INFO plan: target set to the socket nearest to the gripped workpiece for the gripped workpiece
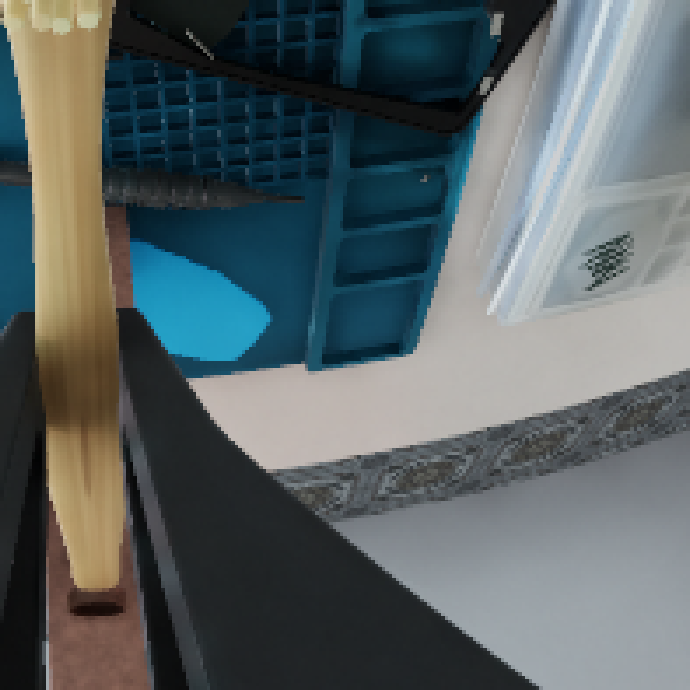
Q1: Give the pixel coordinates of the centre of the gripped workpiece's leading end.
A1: (97, 584)
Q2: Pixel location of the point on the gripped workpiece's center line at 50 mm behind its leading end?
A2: (90, 506)
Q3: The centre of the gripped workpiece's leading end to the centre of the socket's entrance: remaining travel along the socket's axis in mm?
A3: Hard to tell at this size: probably 0 to 15 mm. A closer look would help.
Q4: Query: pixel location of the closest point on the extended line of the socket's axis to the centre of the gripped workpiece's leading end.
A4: (96, 596)
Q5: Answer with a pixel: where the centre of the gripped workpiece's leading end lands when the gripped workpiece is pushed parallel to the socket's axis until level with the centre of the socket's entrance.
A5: (97, 589)
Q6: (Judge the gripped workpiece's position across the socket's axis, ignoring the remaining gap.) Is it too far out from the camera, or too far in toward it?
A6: Too far out from the camera, 2.9 mm.
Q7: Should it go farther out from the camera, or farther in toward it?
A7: Farther in toward the camera, 2.9 mm.
